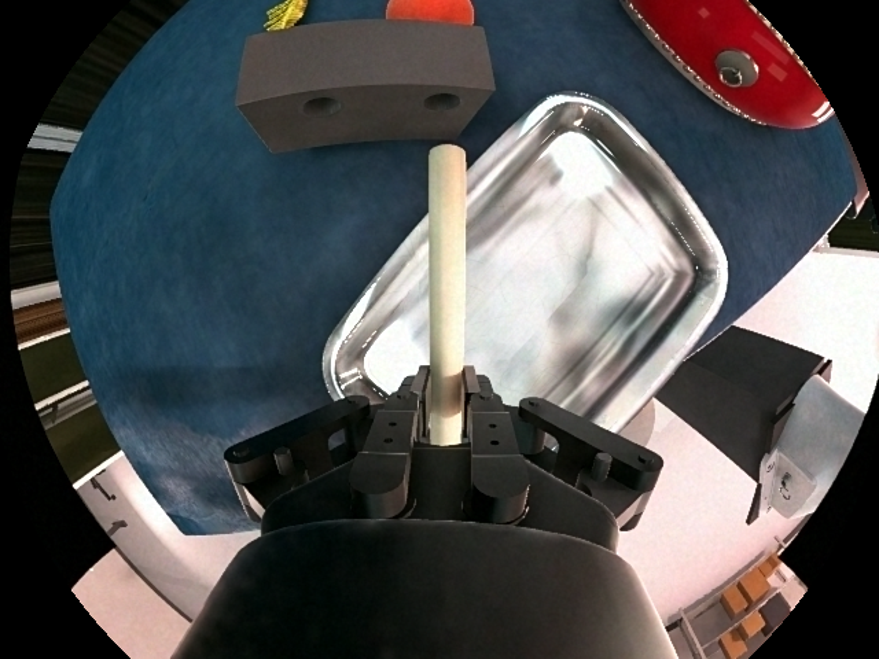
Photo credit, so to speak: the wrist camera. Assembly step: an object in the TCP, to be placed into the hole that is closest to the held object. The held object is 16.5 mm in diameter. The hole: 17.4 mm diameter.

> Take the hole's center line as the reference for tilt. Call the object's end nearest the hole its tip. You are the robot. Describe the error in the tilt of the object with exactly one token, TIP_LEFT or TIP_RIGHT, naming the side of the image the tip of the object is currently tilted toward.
TIP_RIGHT

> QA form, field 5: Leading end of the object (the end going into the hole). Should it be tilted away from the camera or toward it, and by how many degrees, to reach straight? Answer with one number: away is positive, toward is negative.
4°

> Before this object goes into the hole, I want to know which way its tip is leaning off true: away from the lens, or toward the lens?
Toward the lens

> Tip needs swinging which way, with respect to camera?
Away from the camera.
